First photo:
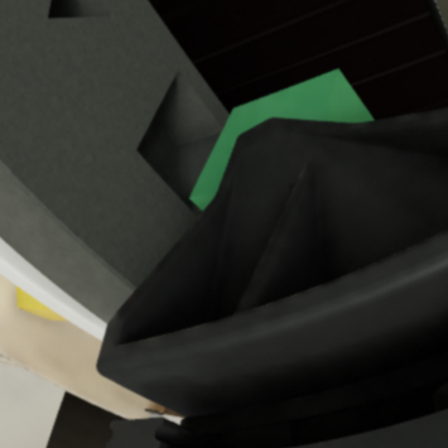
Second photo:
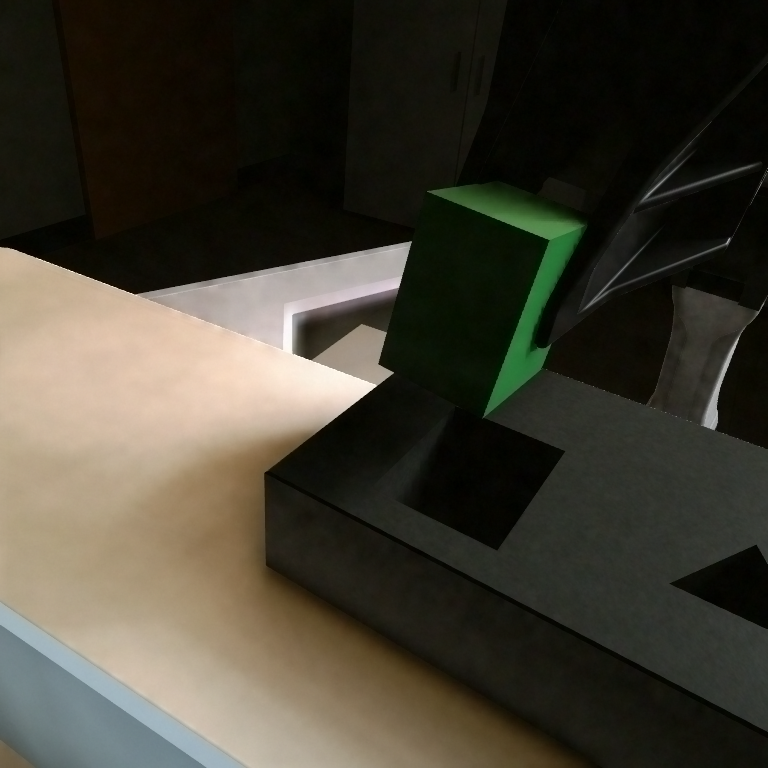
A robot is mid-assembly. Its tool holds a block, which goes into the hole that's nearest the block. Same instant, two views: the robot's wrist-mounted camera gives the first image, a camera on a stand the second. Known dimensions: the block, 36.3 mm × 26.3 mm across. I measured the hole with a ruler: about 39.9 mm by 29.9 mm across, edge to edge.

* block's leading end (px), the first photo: (239,178)
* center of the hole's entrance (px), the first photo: (186,139)
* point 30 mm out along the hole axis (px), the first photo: (265,113)
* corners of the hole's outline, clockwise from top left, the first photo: (178,69), (224,130), (195,215), (136,150)
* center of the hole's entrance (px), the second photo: (473,468)
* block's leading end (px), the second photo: (464,367)
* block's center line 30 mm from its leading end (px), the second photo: (506,246)
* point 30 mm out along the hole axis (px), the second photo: (496,355)
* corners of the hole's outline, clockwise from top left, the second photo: (370,487), (455,406), (565,451), (497,550)
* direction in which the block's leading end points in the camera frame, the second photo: [-0.24, 0.85, 0.47]
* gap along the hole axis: 17 mm
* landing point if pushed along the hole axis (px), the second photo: (454,425)
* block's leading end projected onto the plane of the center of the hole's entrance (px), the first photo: (195,189)
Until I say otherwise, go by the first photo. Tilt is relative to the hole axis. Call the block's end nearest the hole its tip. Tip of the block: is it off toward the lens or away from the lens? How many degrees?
Away from the lens, 10°
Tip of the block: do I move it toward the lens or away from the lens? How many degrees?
Toward the lens, 10°
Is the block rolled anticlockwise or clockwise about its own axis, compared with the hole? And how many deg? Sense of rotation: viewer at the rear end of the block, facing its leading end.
clockwise, 1°
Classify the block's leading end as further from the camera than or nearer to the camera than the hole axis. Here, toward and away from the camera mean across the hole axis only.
nearer
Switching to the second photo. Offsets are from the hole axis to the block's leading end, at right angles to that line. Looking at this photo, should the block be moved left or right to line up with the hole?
It should be moved right.
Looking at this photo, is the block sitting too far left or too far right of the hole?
It's sitting too far left.
